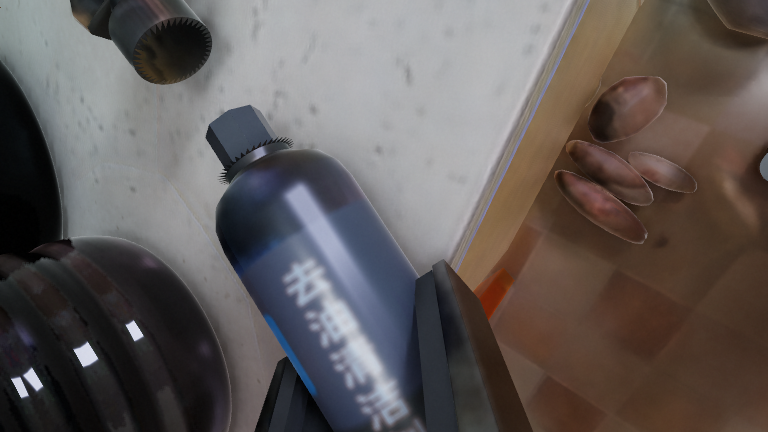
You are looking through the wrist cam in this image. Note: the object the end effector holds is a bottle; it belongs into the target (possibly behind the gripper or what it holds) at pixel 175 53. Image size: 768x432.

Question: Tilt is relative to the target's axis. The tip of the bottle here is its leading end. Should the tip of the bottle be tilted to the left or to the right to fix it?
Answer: The tip should be tilted to the left.
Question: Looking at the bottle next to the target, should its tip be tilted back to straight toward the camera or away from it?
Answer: Its tip should be tilted back away from the camera.
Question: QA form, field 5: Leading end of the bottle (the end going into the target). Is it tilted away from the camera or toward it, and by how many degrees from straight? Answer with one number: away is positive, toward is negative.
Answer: -6°
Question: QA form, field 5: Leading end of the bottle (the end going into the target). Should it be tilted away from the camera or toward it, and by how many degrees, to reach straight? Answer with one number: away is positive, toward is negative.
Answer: 6°
